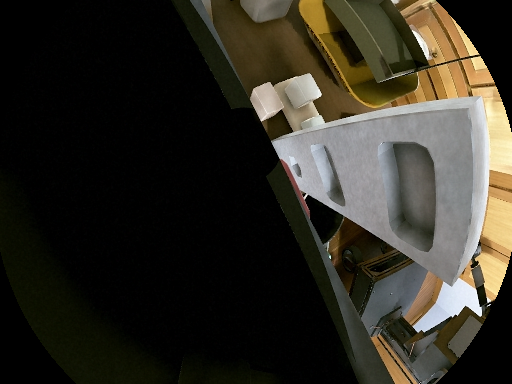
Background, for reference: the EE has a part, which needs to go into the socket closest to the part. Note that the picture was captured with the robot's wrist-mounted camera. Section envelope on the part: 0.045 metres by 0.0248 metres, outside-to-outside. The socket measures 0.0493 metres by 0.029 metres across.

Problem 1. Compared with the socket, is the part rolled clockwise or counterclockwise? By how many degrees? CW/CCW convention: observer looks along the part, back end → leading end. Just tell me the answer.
5° counterclockwise

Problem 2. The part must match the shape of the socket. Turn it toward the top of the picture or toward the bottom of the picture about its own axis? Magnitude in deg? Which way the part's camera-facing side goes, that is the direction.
5° down

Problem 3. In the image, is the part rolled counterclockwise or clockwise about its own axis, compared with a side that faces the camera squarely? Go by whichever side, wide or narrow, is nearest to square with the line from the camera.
clockwise

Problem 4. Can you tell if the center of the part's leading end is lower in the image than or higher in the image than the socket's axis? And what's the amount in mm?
3.1 mm higher

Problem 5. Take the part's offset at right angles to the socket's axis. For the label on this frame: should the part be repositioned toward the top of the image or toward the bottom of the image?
Bottom

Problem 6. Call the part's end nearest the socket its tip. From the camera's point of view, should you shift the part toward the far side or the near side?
The far side
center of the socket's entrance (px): [328, 175]
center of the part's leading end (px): [295, 186]
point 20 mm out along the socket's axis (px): [305, 187]
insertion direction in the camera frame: [0.90, -0.44, 0.02]
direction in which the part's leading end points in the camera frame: [0.88, -0.47, 0.01]
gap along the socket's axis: 28.6 mm
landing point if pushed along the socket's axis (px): [331, 168]
